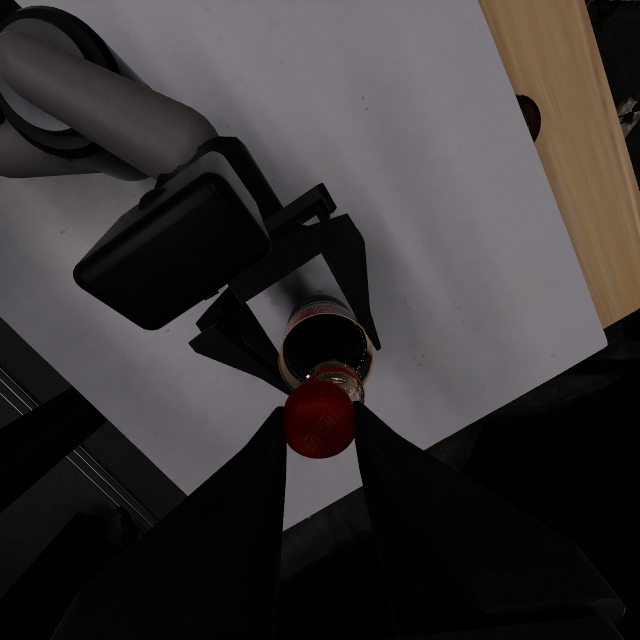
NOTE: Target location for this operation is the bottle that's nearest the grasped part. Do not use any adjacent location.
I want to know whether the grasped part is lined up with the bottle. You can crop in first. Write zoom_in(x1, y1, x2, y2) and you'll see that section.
zoom_in(230, 320, 410, 500)
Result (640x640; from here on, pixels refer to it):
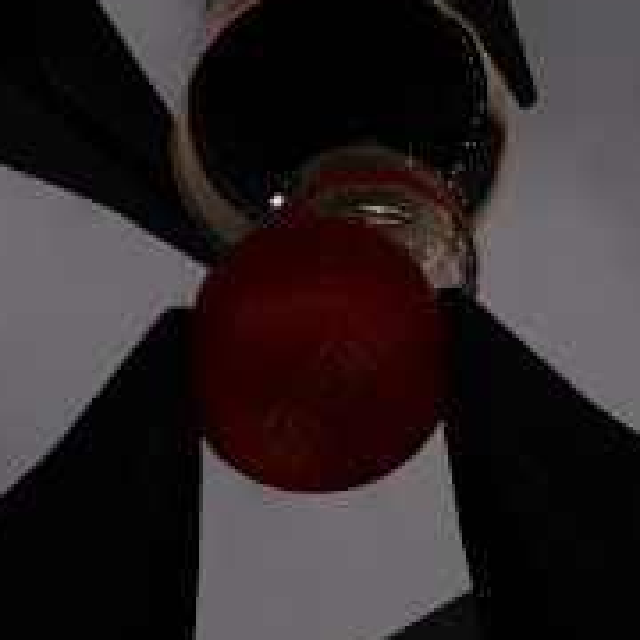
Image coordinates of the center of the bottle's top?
(377, 329)
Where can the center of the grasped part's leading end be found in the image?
(315, 323)
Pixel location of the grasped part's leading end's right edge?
(437, 306)
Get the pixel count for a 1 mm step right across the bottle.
8.1
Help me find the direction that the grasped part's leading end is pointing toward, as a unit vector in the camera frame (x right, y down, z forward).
[-0.06, -0.29, 0.96]
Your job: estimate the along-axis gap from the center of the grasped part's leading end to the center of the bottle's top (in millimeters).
1.2 mm
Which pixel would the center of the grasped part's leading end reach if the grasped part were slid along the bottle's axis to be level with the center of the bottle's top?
(314, 317)
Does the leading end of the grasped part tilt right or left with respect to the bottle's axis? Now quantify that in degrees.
0 degrees
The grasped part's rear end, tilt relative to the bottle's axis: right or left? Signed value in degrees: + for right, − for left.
0
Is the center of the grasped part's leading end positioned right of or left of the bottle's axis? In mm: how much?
Left, 7.4 mm
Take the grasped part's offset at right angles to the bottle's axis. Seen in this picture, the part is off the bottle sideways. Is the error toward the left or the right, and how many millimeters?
Toward the left, 7.4 mm
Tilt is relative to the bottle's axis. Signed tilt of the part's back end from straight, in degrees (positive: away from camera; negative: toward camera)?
+2°
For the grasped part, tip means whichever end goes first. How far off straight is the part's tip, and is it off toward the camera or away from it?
2°, toward the camera
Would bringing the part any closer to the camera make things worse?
Yes
